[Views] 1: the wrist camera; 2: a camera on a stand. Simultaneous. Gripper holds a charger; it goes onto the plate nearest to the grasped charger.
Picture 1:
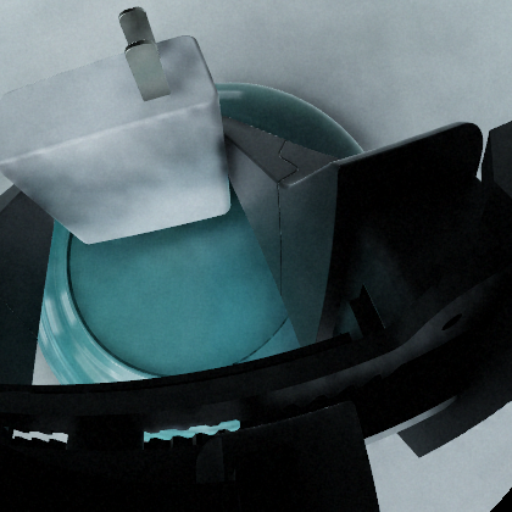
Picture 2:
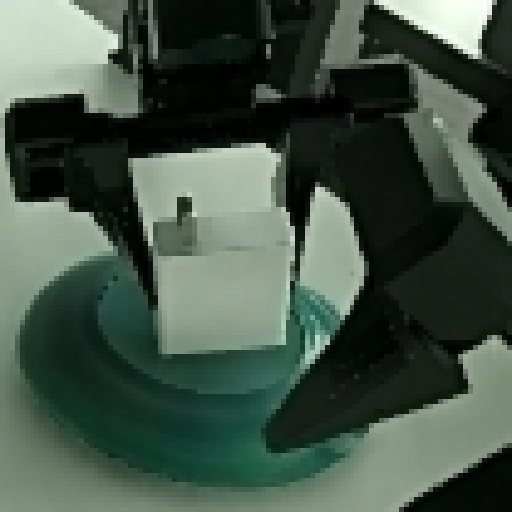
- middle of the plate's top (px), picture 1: (179, 244)
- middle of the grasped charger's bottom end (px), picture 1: (150, 200)
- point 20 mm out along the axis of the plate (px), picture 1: (160, 232)
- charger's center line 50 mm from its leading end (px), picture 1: (106, 123)
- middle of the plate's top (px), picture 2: (198, 322)
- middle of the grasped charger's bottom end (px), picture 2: (217, 332)
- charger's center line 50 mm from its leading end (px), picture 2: (221, 252)
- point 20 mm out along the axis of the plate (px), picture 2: (205, 291)
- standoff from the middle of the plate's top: 9.2 mm
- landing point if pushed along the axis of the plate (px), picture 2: (214, 346)
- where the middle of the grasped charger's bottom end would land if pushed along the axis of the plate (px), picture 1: (159, 207)
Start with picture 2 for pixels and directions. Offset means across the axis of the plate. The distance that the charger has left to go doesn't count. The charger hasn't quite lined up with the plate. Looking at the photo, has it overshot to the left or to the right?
It has overshot to the right.
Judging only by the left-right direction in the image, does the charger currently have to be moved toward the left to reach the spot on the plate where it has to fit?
Yes
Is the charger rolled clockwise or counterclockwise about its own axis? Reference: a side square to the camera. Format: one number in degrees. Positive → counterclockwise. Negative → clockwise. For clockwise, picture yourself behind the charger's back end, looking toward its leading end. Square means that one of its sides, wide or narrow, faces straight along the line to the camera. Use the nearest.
10
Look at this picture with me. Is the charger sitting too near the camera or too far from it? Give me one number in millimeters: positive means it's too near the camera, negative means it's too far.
+14.7 mm
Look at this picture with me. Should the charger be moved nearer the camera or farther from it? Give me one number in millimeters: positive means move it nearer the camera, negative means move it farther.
-14.7 mm
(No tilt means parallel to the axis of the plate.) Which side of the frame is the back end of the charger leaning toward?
Left
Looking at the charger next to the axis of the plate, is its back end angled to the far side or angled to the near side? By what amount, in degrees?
near side, 7°
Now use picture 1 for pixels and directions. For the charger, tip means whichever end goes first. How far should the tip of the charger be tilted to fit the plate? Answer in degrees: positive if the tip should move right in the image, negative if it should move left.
+10°
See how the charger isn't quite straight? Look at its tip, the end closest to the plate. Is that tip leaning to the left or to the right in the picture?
Left
